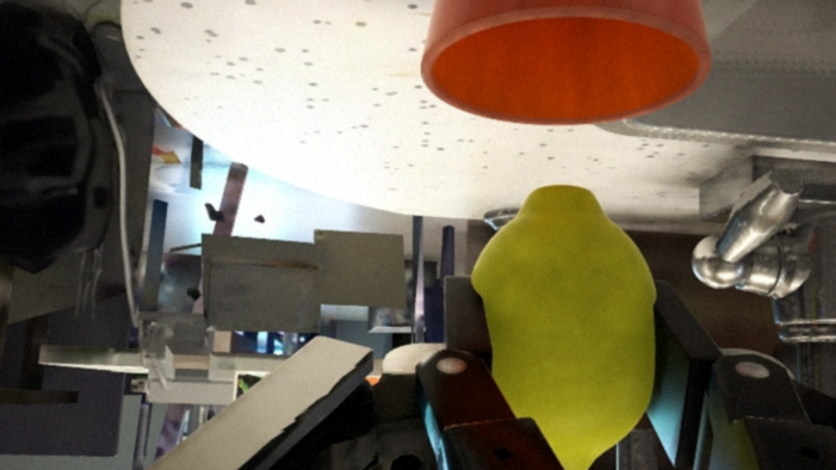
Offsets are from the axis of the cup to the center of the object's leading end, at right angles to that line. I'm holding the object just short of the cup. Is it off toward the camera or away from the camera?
It's off away from the camera.

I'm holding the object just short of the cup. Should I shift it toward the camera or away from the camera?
I should shift it toward the camera.
